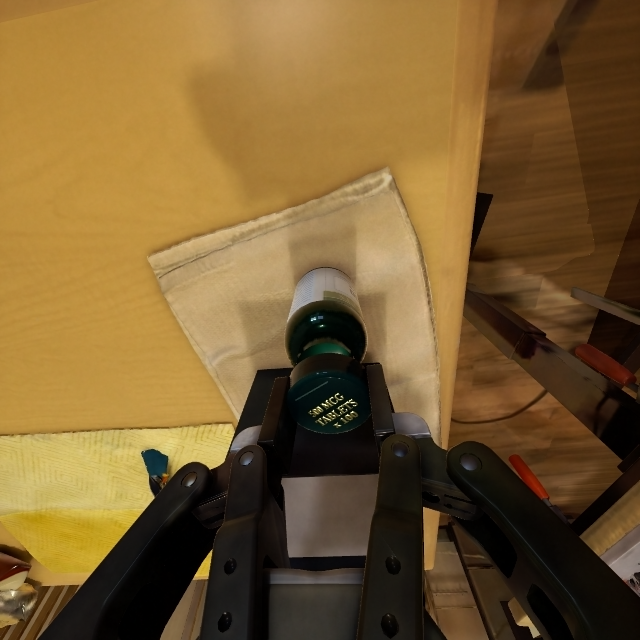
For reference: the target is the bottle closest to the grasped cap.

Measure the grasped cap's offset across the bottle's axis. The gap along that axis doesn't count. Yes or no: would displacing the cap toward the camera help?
Yes
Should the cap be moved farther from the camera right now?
No
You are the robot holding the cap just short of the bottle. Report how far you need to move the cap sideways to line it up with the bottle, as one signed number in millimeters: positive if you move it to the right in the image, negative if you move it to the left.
-1.8 mm
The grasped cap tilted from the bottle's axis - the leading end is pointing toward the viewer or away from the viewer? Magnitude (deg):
toward, 4.0 degrees
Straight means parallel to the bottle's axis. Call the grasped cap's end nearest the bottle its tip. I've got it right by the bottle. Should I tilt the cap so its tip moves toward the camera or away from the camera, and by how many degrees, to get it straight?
Tip away from the camera, 4.0°
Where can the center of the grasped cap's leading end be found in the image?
(329, 384)
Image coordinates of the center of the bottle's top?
(325, 368)
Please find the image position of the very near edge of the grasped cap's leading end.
(329, 351)
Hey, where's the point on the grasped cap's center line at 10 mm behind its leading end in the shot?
(329, 399)
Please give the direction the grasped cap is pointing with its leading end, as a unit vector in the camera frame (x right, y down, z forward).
[0.02, -0.51, 0.86]
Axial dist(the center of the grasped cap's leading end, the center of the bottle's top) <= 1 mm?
no
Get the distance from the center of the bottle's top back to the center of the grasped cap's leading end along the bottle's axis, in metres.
0.0080 m
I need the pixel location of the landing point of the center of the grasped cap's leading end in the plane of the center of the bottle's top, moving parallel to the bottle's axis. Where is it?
(329, 374)
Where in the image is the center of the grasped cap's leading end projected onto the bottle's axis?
(325, 378)
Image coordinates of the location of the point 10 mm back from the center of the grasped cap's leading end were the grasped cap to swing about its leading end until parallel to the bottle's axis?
(329, 398)
